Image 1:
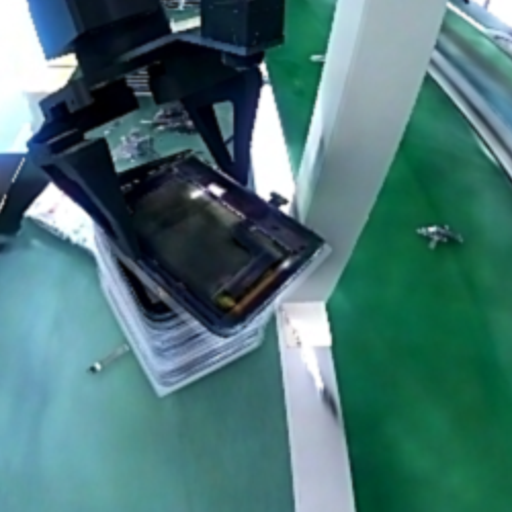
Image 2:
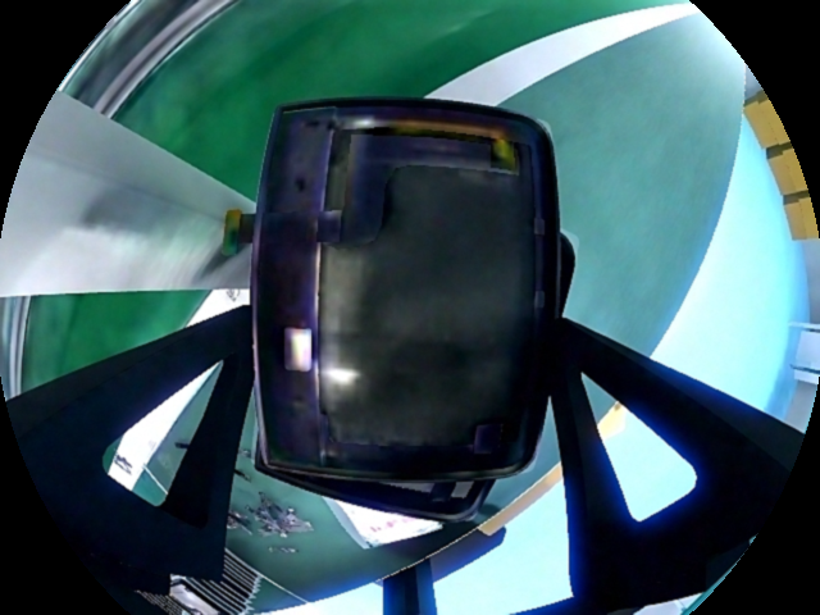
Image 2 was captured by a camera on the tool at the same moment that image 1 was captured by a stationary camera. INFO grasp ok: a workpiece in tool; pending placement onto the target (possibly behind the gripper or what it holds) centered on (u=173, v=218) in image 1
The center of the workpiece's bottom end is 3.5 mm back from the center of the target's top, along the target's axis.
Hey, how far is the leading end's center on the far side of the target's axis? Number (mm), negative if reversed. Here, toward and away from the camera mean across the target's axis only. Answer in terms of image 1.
-16.0

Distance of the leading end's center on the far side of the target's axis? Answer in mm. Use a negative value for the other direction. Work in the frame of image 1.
-16.0

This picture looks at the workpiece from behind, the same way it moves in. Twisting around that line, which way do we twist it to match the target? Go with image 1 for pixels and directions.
Clockwise.

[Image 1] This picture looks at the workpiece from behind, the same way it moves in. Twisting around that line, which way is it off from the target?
Counterclockwise.
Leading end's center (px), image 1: [204, 234]
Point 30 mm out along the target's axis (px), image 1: [173, 184]
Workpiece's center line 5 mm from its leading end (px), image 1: [204, 229]
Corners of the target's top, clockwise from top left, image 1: [80, 184], [191, 147], [284, 257], [149, 321]
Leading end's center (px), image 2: [405, 289]
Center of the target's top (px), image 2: [411, 370]
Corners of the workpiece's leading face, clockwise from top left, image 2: [275, 108], [549, 122], [533, 471], [263, 464]
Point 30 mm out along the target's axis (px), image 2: [417, 407]
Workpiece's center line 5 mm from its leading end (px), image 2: [406, 289]
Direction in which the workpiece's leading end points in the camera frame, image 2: [-0.03, -0.06, 1.00]
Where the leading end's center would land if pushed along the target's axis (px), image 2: [405, 289]
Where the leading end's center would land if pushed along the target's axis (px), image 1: [203, 238]
